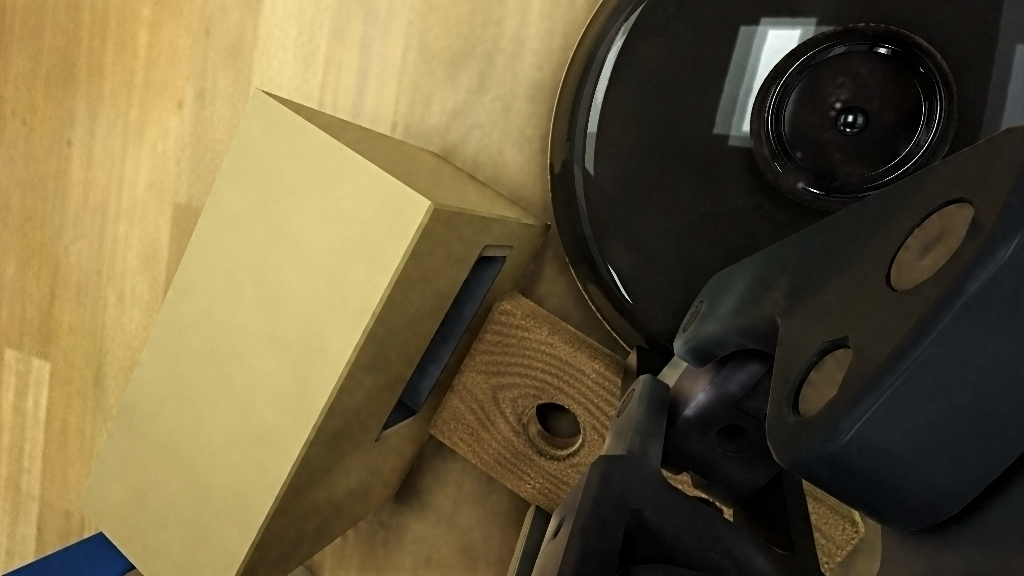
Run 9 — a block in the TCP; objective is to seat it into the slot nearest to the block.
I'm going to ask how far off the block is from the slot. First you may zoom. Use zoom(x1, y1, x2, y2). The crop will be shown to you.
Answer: zoom(300, 190, 660, 550)
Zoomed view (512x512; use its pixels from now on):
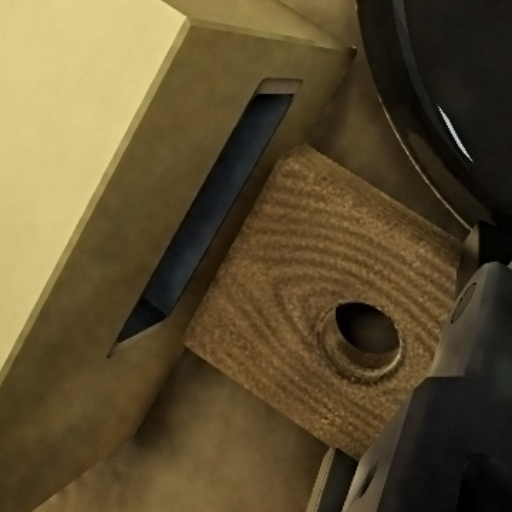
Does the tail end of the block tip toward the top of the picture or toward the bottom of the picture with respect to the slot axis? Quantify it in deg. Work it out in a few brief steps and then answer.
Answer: Leading end at (238, 242)
30 mm back along its center line: (388, 341)
If it were straight, that would be at (383, 348)
The difference has a component of 8.5 px toward the top of the picture
At about 6.18 px/mm, that's 8.5 / 6.18 = 1.4 mm
Its tail end leans asin(1.4 / 30) = 3° that way, so its leading end points toward the bottom of the picture
=> up, 3°
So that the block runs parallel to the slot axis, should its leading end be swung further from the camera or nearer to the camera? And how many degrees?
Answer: further, 5°
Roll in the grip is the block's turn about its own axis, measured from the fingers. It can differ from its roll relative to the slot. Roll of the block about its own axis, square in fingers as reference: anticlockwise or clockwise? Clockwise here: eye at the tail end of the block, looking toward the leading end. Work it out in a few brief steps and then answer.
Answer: Across its leading end, its midline runs from (190, 331) to (291, 145)
Square in the fingers, that would run from (186, 334) to (294, 144)
So it's rolled about 5° anticlockwise
=> anticlockwise
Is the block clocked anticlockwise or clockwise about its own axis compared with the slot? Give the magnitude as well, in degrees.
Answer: anticlockwise, 6°
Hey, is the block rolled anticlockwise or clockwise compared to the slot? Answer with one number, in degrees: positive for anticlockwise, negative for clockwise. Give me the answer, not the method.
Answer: 6
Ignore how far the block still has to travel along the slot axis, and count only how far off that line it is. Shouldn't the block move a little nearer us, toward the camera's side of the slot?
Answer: Yes
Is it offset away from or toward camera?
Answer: Away
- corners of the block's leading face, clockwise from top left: (280, 152), (300, 139), (202, 319), (177, 343)
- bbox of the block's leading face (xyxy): [177, 139, 300, 343]
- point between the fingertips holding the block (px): (455, 372)
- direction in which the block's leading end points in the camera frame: [-0.84, -0.52, 0.17]
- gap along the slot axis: 3.8 mm
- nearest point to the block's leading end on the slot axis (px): (225, 230)
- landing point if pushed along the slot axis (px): (221, 230)
